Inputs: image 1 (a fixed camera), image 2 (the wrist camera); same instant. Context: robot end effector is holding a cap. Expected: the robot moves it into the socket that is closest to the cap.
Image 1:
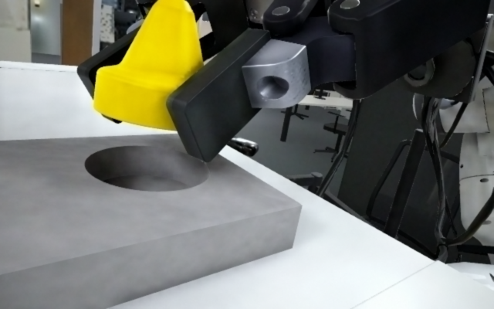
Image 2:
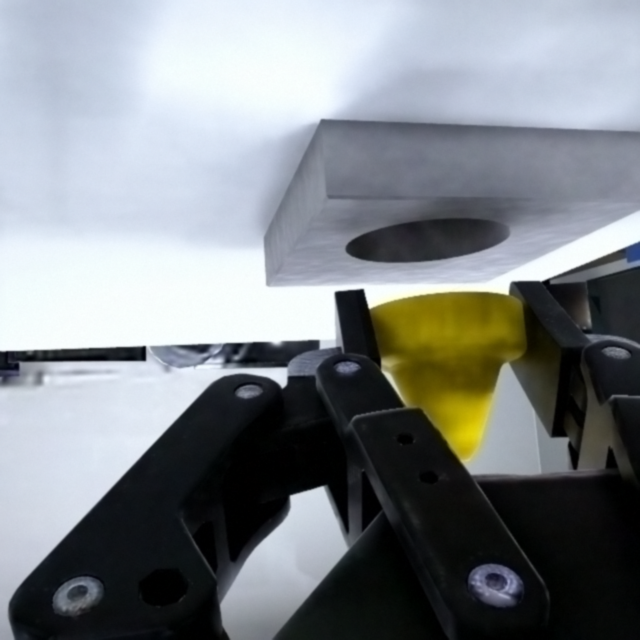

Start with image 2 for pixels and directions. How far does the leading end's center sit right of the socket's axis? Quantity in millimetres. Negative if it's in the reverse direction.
1.7
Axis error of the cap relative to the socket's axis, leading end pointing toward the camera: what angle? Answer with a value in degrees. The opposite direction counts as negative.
-5
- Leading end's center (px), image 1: (158, 116)
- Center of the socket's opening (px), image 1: (149, 165)
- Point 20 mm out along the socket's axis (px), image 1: (155, 106)
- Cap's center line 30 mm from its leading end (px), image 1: (172, 17)
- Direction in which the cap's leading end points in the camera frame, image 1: [-0.20, 0.95, 0.24]
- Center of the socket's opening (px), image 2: (426, 243)
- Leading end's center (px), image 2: (439, 312)
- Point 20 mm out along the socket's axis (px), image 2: (433, 323)
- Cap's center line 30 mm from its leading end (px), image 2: (451, 438)
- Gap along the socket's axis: 17.4 mm
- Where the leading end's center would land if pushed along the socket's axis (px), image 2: (433, 242)
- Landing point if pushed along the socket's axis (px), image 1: (153, 167)
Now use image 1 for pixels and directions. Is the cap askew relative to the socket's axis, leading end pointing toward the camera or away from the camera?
Toward
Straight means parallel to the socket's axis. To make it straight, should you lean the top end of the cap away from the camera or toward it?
toward
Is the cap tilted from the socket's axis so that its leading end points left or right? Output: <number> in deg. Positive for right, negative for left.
-3
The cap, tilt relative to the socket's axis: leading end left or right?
Left
